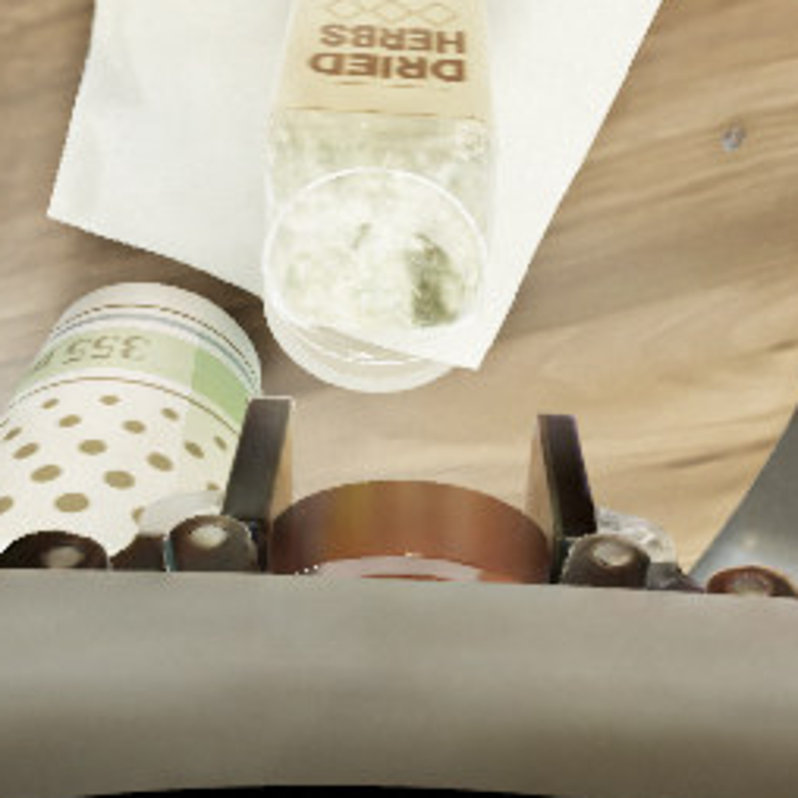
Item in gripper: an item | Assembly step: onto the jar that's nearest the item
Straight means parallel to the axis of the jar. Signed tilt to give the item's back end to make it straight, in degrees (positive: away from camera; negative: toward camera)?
-15.4°

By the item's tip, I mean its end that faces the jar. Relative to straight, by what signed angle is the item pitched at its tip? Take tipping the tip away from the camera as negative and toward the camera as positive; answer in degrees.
+15.4°

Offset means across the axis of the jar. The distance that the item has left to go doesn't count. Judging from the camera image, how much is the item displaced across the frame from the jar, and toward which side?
7 mm toward the right

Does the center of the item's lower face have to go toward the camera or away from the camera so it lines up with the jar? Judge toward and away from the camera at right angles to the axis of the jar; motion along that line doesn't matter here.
toward

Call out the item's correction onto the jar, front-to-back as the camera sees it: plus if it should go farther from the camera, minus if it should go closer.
-19 mm
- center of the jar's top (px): (375, 304)
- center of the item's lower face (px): (408, 554)
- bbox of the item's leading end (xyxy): [265, 478, 549, 616]
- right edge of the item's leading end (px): (549, 561)
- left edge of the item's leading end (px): (265, 546)
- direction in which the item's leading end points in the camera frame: [0.01, -0.86, 0.51]
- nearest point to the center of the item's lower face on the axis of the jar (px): (365, 461)
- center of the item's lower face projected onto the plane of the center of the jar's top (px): (411, 394)
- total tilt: 15.5 degrees
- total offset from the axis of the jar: 20 mm
